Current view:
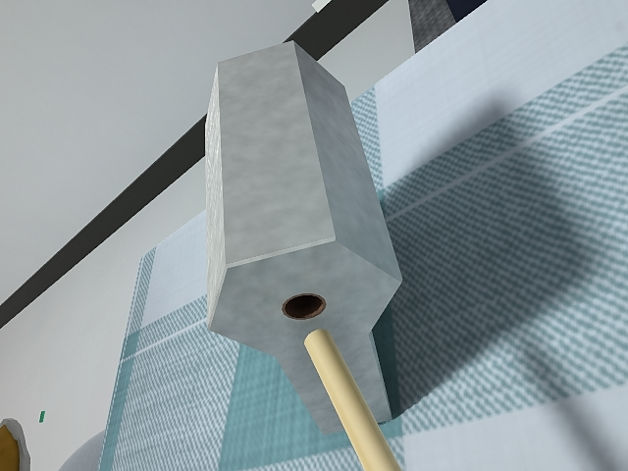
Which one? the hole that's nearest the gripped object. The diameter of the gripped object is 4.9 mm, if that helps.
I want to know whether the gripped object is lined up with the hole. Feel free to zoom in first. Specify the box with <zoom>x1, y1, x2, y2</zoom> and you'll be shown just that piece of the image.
<zoom>190, 230, 430, 470</zoom>
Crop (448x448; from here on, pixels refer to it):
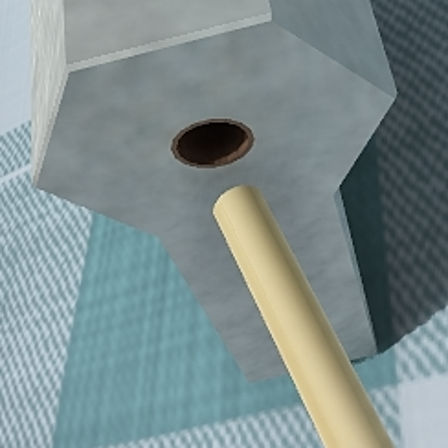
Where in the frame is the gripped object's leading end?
[235, 199]
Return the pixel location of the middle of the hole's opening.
[212, 144]
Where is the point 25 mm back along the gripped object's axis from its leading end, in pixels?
[355, 438]
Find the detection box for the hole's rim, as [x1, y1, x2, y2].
[176, 122, 249, 164]
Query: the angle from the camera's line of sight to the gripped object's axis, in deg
57 deg
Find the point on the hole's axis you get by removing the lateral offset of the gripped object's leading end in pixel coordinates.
[216, 170]
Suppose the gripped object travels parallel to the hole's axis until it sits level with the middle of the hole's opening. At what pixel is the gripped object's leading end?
[231, 173]
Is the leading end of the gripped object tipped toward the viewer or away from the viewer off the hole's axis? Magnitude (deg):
Away, 2 deg
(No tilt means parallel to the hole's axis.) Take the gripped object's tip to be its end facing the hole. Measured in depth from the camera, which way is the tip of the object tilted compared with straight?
Away from the camera
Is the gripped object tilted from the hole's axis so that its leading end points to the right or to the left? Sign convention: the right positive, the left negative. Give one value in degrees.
-15
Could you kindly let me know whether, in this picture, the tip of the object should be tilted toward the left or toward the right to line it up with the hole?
The tip should be tilted toward the right.
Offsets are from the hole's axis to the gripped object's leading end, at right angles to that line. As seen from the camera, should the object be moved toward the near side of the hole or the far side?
near
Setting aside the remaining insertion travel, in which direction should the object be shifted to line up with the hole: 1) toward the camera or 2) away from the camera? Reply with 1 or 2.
1
